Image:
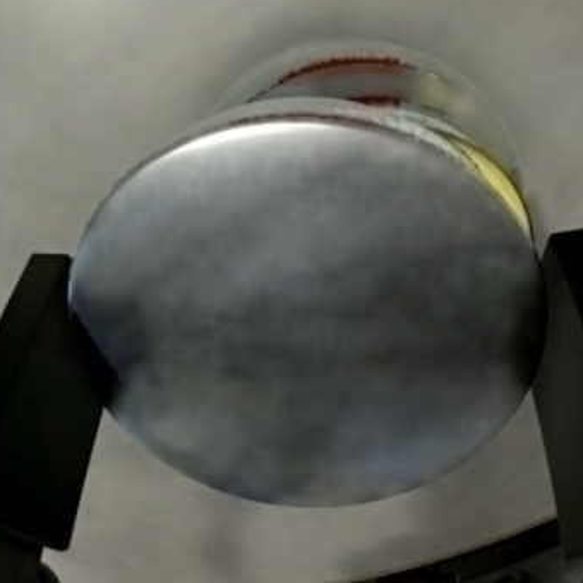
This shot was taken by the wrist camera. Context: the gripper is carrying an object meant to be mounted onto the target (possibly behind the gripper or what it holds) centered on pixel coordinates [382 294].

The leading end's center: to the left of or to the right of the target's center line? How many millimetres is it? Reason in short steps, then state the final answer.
Leading end at [306, 315], target at [382, 294]
Gap along the axis ≈ 8.5 mm
Pushed straight on, it lands at [302, 287]
Its miss has a component of 74.9 px left
Scale that way ≈ 6.12 px/mm
Offset = 74.9 / 6.12 = 12.2 mm
Answer: 12.2 mm left
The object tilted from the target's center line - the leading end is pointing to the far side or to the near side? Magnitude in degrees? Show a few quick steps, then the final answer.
Leading end at [306, 315]
10 mm back along its center line: [301, 357]
If it were straight, that would be at [312, 357]
The difference has a component of 2.8 px to the near side
At about 5.94 px/mm, that's 2.8 / 5.94 = 0.5 mm
Its rear end leans asin(0.5 / 10) = 3° that way, so its leading end points to the far side
Answer: 3 degrees to the far side
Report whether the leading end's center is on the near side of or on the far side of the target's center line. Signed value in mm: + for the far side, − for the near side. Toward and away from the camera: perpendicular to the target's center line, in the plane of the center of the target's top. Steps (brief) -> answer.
Leading end at [306, 315], target at [382, 294]
Gap along the axis ≈ 8.5 mm
Pushed straight on, it lands at [302, 287]
Its miss has a component of 29.0 px to the near side
Scale that way ≈ 5.08 px/mm
Offset = 29.0 / 5.08 = 5.7 mm
Answer: -5.7
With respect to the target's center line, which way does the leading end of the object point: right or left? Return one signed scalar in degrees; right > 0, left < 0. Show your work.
Leading end at [306, 315]
10 mm back along its center line: [301, 357]
If it were straight, that would be at [312, 357]
The difference has a component of 10.2 px left
At about 7.78 px/mm, that's 10.2 / 7.78 = 1.3 mm
Its rear end leans asin(1.3 / 10) = 7° that way, so its leading end points right
Answer: +7
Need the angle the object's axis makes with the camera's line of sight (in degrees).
33
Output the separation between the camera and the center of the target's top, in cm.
8.2 cm
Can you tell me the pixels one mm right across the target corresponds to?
6.0
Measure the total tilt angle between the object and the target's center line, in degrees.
8
